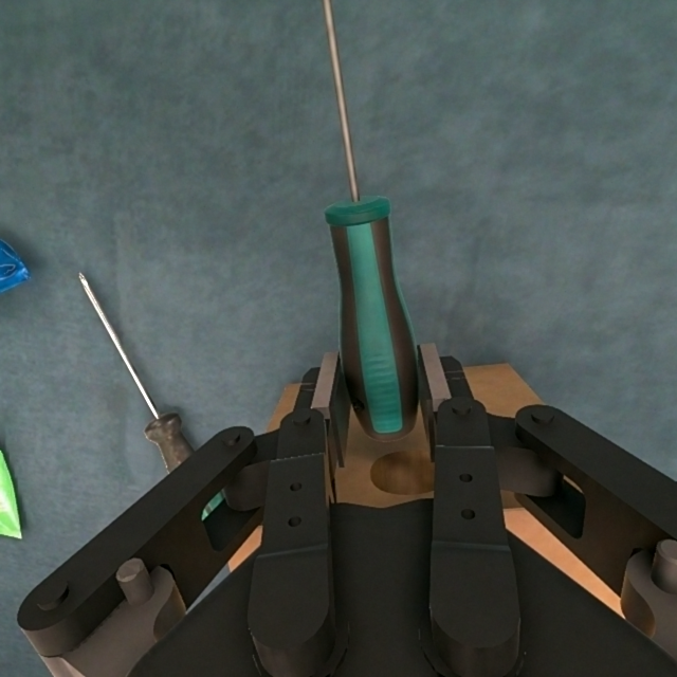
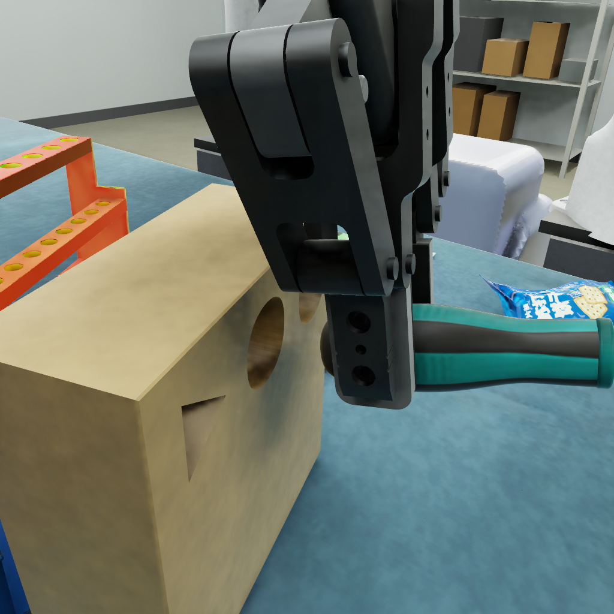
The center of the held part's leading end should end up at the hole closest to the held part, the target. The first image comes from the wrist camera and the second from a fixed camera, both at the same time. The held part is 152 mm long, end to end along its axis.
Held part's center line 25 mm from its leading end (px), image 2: [404, 346]
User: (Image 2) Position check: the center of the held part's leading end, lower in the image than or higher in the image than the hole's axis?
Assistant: Higher
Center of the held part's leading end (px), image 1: [389, 429]
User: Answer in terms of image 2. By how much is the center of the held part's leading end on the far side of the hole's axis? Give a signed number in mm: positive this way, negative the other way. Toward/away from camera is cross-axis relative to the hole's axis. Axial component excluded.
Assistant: 4.2
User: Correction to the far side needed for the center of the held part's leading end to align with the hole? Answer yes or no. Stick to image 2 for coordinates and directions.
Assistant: No
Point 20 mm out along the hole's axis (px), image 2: [326, 356]
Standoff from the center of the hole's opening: 17.9 mm
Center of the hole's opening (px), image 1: [409, 470]
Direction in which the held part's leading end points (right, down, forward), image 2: [-0.94, -0.01, 0.35]
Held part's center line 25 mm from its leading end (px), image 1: [380, 370]
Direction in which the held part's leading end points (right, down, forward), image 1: [0.17, 0.88, 0.45]
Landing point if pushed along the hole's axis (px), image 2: [273, 332]
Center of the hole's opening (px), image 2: [266, 342]
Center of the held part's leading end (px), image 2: [325, 344]
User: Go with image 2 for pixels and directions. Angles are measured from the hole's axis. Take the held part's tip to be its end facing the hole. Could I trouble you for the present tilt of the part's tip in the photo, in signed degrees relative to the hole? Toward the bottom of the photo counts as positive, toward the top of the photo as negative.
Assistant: +10°
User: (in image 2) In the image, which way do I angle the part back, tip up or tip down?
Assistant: Tip up
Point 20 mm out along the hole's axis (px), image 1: [404, 422]
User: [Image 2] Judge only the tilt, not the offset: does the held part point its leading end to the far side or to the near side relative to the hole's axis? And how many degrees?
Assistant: Far side, 5°
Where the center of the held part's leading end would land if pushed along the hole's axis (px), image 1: [394, 472]
